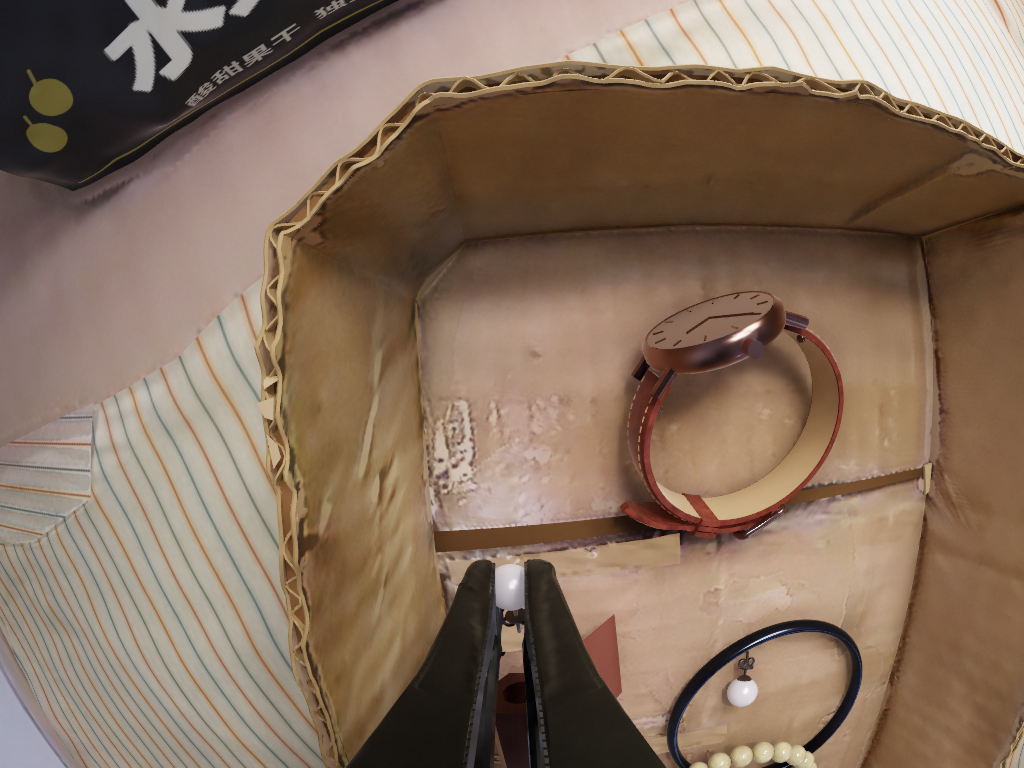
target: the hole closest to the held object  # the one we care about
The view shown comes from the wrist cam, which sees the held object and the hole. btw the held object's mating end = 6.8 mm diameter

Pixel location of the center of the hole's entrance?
(520, 692)
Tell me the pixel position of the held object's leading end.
(519, 632)
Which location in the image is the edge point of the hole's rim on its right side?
(538, 689)
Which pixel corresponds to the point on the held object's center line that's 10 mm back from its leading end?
(513, 599)
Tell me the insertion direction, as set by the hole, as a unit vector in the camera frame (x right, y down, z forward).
[0.16, 0.99, 0.06]
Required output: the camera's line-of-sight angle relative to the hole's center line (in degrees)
52°
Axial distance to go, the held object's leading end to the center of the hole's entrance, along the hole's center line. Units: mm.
15.4 mm
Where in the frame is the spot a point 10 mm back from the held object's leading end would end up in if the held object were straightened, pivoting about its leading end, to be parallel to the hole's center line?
(512, 592)
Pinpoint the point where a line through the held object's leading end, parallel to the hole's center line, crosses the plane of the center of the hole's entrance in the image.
(530, 686)
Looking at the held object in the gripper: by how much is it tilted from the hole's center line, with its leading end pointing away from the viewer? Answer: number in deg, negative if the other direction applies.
15
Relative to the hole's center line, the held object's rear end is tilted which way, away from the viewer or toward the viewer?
Toward
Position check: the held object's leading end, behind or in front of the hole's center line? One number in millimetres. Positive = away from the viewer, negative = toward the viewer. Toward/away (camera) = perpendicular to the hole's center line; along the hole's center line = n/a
1.6
